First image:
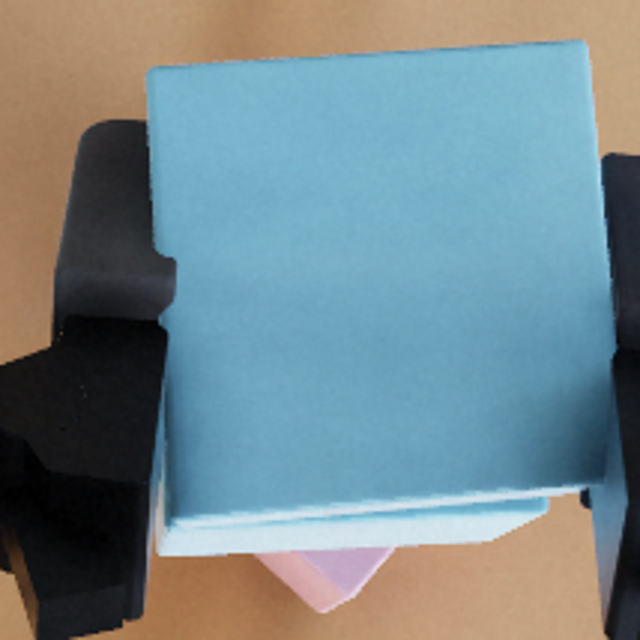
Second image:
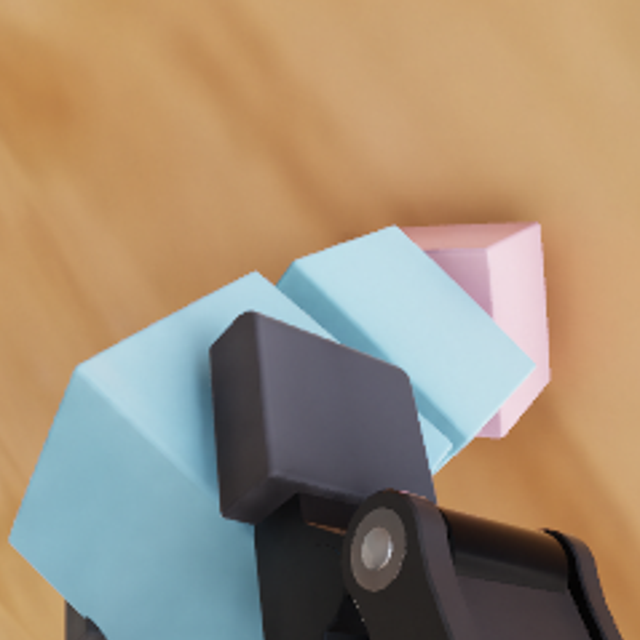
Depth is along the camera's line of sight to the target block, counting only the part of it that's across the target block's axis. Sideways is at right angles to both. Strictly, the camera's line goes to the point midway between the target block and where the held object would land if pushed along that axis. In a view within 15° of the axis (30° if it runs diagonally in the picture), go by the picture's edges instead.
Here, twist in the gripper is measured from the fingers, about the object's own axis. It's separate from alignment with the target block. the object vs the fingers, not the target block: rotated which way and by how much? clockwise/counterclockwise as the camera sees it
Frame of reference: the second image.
counterclockwise, 8°

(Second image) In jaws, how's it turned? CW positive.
-8°

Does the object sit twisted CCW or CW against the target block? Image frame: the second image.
It sits twisted 2° CCW.

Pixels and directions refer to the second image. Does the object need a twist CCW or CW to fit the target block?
It needs a 2° twist CW.

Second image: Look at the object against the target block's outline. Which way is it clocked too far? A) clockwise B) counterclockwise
B

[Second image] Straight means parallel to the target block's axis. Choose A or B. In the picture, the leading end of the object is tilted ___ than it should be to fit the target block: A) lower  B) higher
B
